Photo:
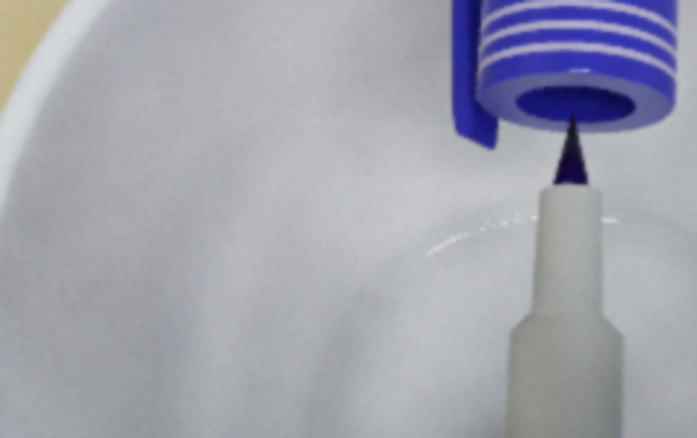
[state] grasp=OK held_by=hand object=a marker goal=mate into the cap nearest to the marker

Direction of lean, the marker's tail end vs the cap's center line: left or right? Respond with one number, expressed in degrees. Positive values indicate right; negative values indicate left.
+0.9
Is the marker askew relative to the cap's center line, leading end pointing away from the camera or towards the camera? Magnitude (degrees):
away, 5.3°
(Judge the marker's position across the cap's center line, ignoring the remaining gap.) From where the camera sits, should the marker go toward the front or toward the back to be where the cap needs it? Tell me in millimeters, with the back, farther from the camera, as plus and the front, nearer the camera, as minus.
+3.0 mm
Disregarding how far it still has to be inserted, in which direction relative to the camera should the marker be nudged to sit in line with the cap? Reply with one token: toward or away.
away
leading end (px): (573, 110)
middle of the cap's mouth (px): (575, 104)
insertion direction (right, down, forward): [0.05, -0.99, 0.16]
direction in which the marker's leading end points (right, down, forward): [0.03, -0.97, 0.25]
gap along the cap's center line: 1.5 mm
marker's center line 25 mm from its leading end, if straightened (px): (560, 387)
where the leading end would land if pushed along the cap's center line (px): (574, 94)
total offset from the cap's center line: 3.0 mm
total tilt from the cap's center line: 5.4°
